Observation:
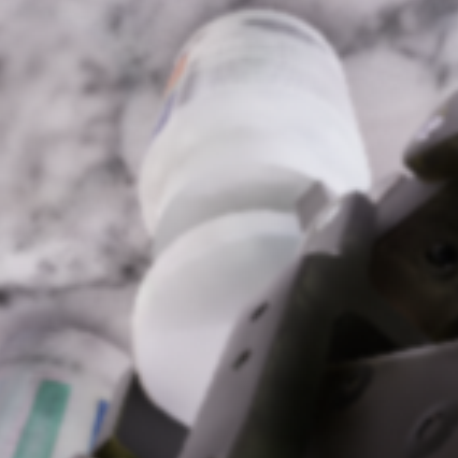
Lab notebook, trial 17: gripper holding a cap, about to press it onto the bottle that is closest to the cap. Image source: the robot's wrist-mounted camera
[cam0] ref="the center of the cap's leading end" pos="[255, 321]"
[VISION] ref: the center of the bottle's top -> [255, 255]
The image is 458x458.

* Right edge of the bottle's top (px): [358, 255]
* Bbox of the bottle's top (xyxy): [152, 162, 356, 336]
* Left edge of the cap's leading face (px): [133, 327]
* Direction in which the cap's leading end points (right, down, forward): [-0.19, -0.24, 0.95]
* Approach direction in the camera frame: [-0.05, -0.35, 0.93]
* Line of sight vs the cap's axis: 31 degrees
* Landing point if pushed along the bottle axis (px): [255, 291]
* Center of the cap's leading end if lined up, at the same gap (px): [255, 284]

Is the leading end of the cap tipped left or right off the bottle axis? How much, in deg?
Left, 8 degrees

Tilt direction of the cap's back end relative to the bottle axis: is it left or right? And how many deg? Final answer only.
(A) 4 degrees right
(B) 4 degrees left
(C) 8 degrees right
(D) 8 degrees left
C

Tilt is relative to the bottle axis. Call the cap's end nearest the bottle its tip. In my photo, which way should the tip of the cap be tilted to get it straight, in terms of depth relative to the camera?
Toward the camera

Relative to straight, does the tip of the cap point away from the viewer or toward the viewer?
away

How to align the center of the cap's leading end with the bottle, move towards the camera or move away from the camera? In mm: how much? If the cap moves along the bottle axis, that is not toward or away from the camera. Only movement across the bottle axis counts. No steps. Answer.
Towards, 8.7 mm

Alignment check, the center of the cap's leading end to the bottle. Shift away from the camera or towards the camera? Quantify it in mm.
Towards, 8.7 mm
